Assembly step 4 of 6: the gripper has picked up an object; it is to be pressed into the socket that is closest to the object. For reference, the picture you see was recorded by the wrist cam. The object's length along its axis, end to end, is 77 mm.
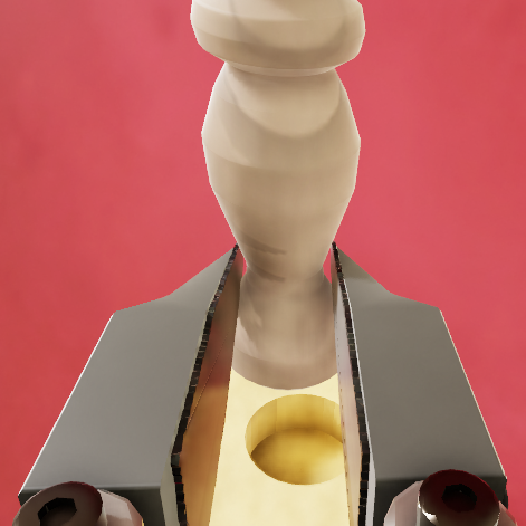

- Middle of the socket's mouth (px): (302,436)
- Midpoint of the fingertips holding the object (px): (286,250)
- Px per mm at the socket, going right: 4.4
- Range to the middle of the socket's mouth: 13.7 cm
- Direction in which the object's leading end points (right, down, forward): [-0.08, 0.80, 0.60]
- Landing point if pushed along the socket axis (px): (284,447)
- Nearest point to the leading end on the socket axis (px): (308,341)
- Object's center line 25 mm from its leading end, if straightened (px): (289,246)
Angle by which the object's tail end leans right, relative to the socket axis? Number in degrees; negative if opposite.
0
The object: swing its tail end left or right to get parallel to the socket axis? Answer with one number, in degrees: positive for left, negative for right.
0
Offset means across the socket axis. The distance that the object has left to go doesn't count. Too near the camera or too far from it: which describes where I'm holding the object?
Too near the camera.
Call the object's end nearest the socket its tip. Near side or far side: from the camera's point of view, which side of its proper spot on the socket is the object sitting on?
Near side
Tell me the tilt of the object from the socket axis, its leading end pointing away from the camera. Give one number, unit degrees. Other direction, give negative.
0
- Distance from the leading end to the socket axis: 5.1 mm
